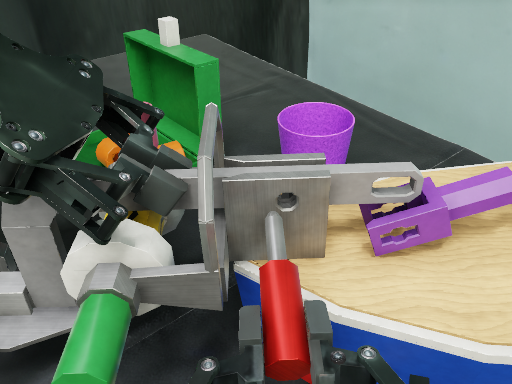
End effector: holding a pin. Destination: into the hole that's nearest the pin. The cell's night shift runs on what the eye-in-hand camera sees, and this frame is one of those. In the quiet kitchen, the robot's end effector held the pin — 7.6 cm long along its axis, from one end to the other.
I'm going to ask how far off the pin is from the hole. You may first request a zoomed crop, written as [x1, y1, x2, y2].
[230, 180, 330, 280]
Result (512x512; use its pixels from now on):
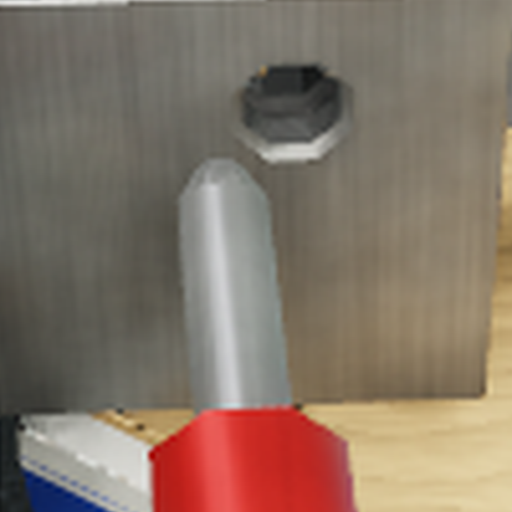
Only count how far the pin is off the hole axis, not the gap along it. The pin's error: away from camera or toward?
Away from the camera.
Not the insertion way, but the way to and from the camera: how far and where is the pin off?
2.6 mm too far from the camera
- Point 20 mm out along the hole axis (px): [310, 251]
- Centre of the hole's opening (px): [293, 111]
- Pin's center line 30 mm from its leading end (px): [244, 434]
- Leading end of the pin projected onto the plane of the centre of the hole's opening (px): [216, 140]
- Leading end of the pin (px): [219, 172]
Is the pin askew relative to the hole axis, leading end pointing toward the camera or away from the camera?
Toward
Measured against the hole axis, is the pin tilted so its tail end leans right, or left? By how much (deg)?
Right, 1 deg
